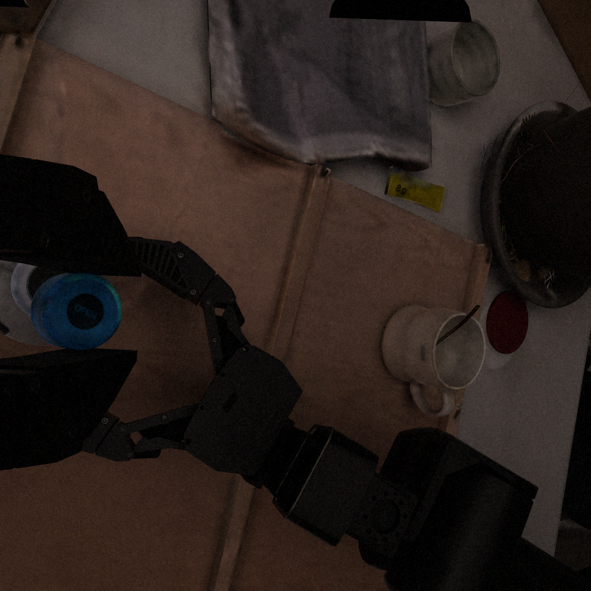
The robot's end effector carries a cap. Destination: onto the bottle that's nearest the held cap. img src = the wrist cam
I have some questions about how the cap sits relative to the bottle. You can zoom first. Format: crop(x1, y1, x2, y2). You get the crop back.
crop(0, 230, 180, 410)
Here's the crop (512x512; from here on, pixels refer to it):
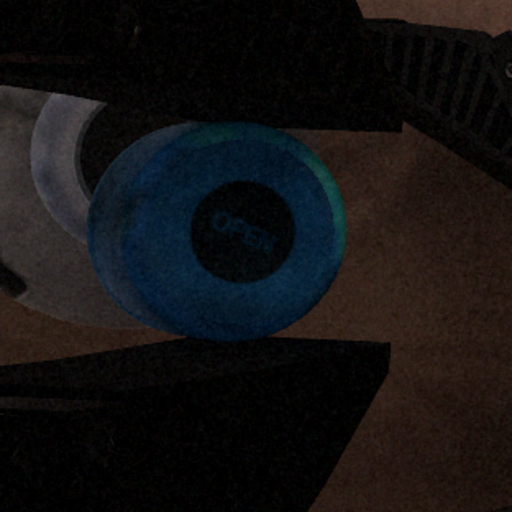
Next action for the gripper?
Swing the cap's back end 10.7° left and 2.1° down in the image, pivoting on its leading end. Move the cap 4.0 mm left and 10.0 mm up in the image. Then guide it straight on.
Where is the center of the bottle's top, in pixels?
(161,158)
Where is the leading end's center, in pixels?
(202,229)
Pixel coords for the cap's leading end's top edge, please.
(198,122)
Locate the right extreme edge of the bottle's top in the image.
(251,157)
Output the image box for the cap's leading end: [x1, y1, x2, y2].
[85, 123, 307, 335]
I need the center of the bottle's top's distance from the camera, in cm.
23.5 cm
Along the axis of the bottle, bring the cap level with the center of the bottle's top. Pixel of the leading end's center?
(192,224)
